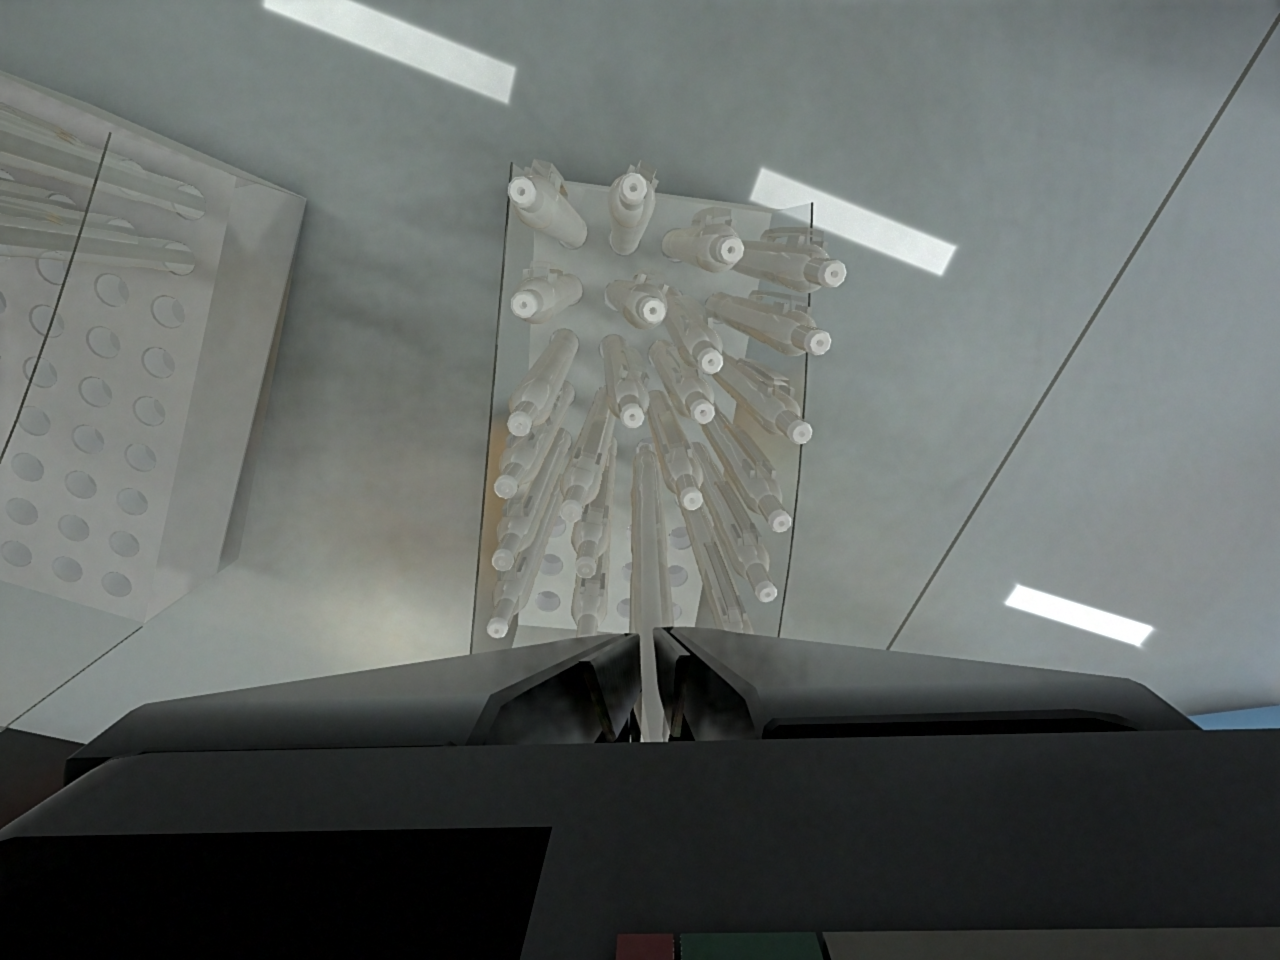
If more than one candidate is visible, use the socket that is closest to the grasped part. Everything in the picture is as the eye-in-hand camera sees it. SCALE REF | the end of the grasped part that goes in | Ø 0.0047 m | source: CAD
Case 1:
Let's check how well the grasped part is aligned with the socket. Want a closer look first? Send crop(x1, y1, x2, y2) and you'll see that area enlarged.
crop(590, 400, 690, 500)
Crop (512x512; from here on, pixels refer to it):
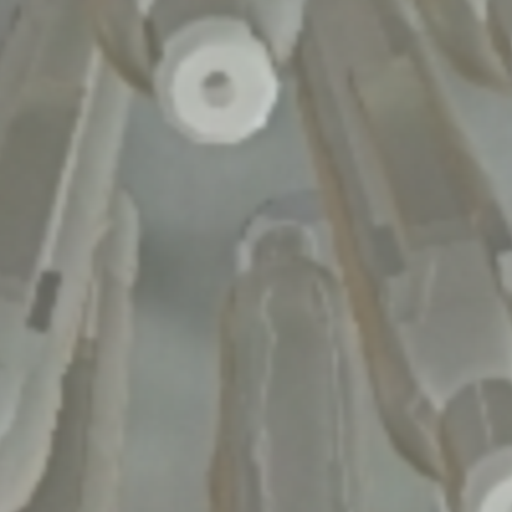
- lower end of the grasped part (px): [285, 246]
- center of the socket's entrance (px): [306, 258]
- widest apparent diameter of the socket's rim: 131 px
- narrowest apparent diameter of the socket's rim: 122 px
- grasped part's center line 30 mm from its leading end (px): [291, 408]
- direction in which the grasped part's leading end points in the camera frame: [0.00, -0.39, 0.92]
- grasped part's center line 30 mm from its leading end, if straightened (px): [298, 408]
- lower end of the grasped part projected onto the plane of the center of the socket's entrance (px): [284, 236]

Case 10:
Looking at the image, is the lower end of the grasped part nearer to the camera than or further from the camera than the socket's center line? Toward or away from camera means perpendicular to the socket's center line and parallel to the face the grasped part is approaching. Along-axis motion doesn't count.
nearer

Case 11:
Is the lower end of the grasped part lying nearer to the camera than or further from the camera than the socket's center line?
nearer

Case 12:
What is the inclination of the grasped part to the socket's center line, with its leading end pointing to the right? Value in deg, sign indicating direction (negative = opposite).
+0.9
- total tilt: 0.9°
